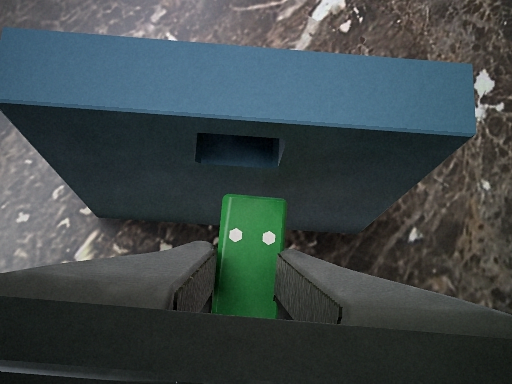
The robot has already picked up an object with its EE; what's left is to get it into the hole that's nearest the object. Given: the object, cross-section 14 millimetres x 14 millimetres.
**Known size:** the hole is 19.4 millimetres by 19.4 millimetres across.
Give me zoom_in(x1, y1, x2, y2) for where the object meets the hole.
zoom_in(90, 40, 390, 340)
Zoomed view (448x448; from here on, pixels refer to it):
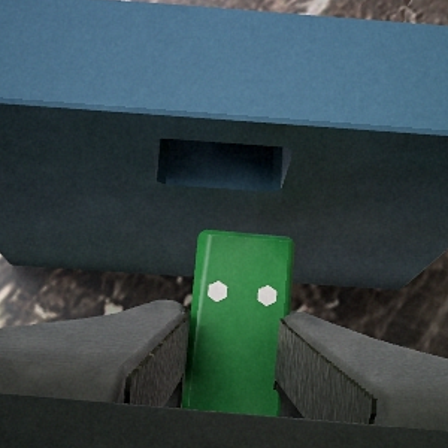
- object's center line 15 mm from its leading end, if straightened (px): (240, 341)
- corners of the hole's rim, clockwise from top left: (151, 137), (294, 147), (280, 192), (157, 184)
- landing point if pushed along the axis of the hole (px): (248, 185)
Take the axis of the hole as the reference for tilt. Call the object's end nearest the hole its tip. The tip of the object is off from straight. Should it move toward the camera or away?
away
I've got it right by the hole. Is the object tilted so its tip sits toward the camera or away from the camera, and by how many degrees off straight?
Tip toward the camera, 2°
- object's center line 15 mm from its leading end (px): (237, 341)
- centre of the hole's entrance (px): (220, 167)
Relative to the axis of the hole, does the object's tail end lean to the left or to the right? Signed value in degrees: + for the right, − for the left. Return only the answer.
-2
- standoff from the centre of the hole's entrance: 9.2 mm
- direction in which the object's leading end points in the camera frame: [0.08, -0.97, 0.25]
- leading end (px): (245, 242)
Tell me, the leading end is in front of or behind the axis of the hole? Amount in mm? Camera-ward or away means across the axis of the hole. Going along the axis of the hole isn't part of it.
7.4 mm behind
